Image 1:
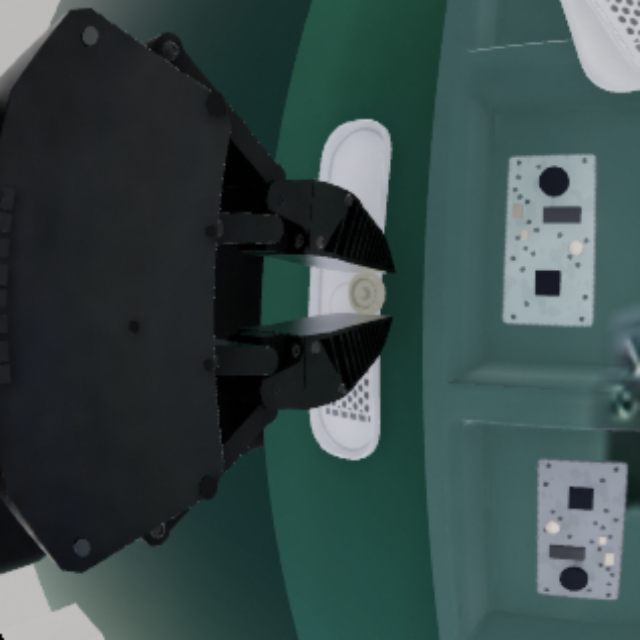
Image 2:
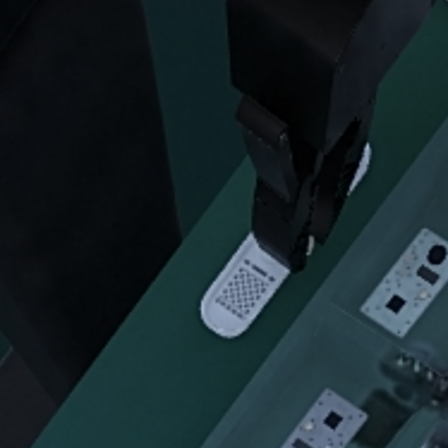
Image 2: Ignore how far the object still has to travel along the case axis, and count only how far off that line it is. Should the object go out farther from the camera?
Yes

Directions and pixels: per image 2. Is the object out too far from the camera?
No

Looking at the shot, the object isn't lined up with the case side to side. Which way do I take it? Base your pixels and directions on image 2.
Left

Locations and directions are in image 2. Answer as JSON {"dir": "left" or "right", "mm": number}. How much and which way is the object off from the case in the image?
{"dir": "right", "mm": 10.9}

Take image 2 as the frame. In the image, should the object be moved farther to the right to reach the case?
No
